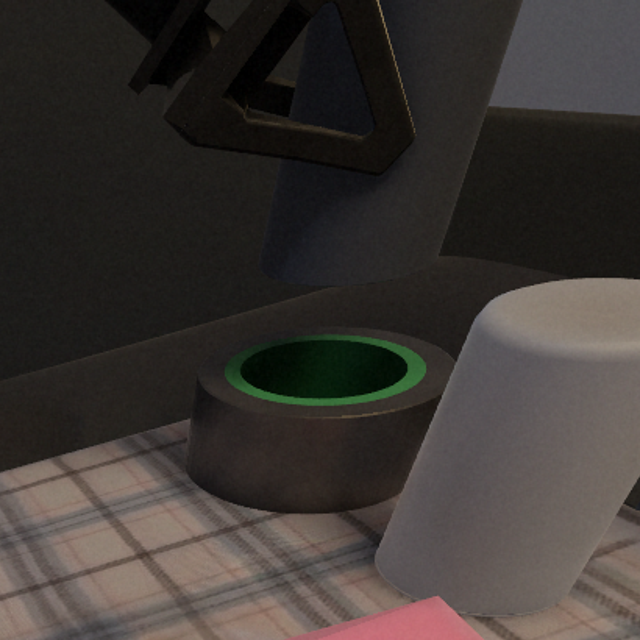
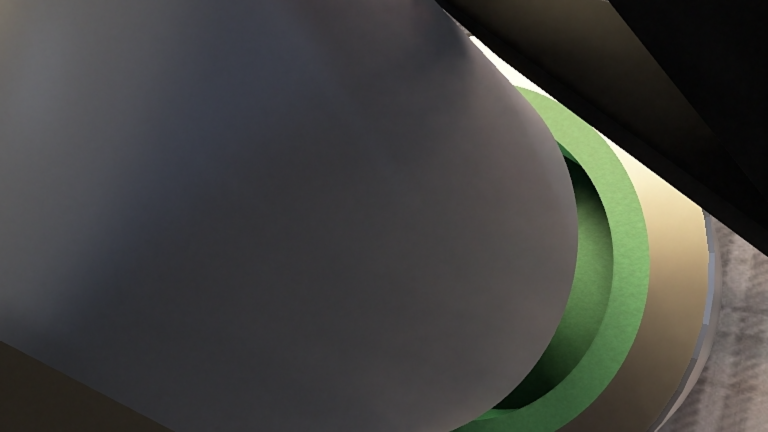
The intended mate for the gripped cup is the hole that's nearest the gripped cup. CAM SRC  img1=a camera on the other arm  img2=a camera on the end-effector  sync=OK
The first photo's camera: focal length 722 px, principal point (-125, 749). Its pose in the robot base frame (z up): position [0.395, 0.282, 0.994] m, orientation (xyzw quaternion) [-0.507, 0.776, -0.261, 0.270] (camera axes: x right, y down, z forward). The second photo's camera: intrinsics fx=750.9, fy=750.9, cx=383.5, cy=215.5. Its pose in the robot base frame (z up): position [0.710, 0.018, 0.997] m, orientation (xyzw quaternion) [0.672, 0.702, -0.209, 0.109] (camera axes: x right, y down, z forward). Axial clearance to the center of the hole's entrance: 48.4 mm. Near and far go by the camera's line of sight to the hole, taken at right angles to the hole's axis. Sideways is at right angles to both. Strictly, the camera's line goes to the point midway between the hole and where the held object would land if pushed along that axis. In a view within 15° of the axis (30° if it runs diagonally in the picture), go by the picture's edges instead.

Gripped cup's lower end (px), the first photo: (344, 259)
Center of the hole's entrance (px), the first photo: (320, 367)
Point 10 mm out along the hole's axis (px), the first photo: (326, 346)
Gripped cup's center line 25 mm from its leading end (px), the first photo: (362, 193)
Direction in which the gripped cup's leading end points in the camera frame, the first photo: [0.16, 0.67, 0.73]
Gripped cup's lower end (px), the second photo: (378, 238)
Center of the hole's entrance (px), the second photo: (453, 261)
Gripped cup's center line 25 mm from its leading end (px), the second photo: (309, 217)
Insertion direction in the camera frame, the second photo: [0.43, 0.15, 0.89]
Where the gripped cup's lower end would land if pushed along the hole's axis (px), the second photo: (467, 262)
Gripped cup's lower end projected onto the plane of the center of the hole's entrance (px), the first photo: (314, 369)

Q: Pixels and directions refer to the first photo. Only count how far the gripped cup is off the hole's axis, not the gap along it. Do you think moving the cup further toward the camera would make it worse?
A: Yes

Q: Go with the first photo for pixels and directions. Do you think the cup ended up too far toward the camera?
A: Yes

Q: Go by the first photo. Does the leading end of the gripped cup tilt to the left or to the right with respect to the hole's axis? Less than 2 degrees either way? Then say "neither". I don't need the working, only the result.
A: neither

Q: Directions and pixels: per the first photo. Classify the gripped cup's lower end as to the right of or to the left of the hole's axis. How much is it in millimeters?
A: Left, 2.5 mm

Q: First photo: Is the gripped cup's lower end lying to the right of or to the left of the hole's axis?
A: Left

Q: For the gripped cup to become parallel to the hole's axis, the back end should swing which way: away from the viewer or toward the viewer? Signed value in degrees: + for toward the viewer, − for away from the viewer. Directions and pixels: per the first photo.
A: -1
